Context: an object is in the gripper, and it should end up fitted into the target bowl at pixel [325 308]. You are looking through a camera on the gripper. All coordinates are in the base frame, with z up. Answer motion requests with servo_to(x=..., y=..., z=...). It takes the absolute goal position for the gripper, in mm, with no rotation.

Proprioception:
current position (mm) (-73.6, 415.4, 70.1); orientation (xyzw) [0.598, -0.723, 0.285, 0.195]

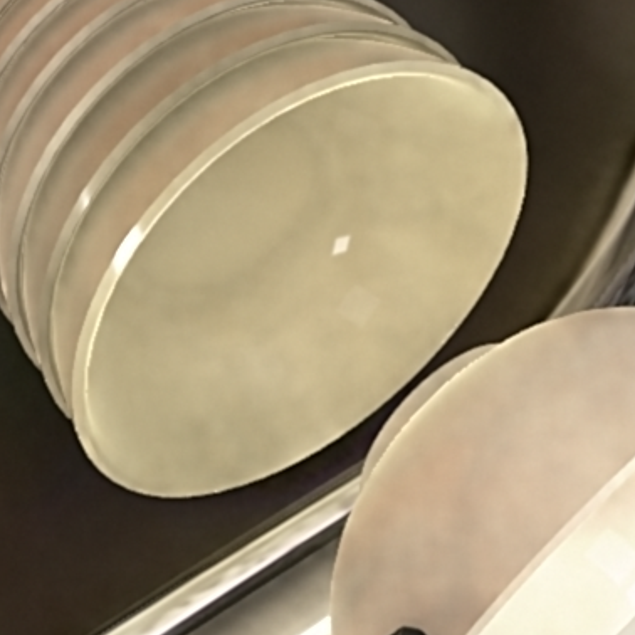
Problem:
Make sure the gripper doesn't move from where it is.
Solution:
servo_to(x=-73.6, y=415.4, z=70.1)
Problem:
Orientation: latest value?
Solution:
[0.598, -0.723, 0.285, 0.195]
